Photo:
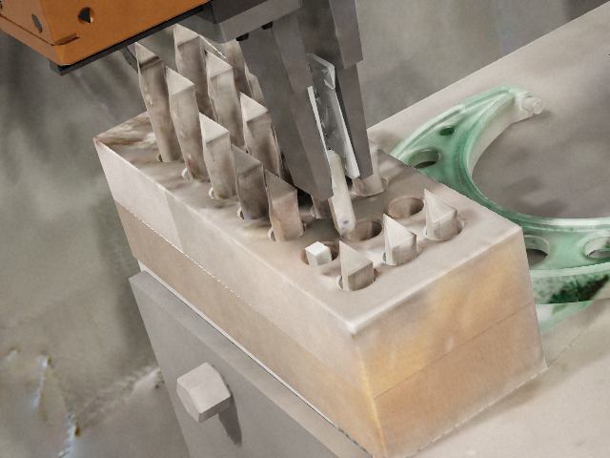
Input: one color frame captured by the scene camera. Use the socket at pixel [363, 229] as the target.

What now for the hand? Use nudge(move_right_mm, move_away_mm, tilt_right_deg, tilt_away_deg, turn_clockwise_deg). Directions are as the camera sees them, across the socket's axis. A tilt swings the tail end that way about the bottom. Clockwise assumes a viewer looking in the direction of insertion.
nudge(5.2, 3.2, 0, -1, 0)
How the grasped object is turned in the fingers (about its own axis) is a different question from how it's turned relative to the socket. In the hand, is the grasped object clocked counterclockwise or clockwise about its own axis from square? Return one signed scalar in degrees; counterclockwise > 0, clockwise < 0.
-16.0
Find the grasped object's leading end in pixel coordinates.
(346, 228)
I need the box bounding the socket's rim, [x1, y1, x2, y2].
[345, 218, 382, 240]
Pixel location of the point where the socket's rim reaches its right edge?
(382, 224)
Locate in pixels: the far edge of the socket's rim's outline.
(361, 219)
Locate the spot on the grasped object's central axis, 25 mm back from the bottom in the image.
(329, 160)
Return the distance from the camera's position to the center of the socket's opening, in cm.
46.8 cm
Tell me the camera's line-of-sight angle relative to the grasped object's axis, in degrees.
59.6°
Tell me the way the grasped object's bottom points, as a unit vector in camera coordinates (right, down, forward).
[0.23, 0.84, 0.50]
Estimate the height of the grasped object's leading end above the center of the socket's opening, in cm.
0.39 cm
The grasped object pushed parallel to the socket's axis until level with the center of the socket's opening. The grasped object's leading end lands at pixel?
(349, 238)
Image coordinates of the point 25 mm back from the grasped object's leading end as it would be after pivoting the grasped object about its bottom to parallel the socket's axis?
(330, 160)
